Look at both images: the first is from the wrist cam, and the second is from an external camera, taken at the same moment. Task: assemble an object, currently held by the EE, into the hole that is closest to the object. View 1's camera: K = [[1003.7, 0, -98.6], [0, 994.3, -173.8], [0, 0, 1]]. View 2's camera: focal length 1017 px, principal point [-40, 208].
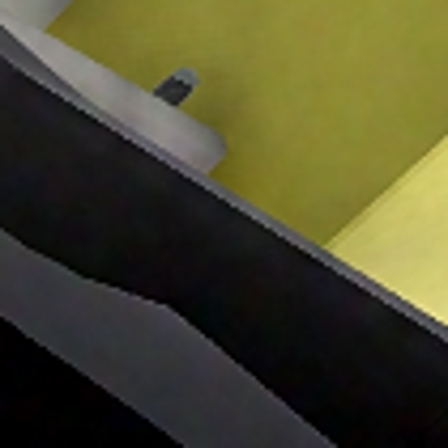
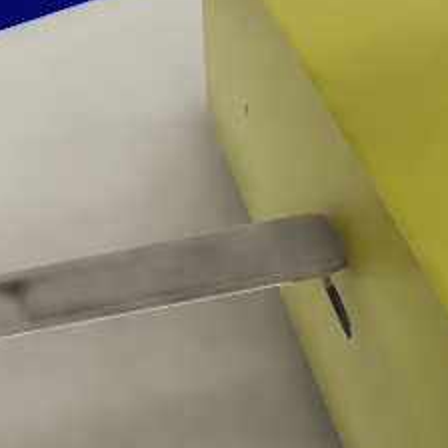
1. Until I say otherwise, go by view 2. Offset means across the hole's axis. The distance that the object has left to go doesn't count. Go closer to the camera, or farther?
Farther.

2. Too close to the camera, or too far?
Too close.

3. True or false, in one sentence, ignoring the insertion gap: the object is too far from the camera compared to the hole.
False, it is not too far from the camera.

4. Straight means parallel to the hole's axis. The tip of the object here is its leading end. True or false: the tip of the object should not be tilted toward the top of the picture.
True

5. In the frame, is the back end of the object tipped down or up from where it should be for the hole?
down

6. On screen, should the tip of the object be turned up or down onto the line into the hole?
down

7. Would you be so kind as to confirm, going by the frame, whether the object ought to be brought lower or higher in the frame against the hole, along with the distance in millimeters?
Lower, 8 mm

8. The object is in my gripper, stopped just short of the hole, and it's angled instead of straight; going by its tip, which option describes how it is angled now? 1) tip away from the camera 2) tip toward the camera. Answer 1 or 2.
2

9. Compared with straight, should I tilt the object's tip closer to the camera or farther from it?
Farther from the camera.
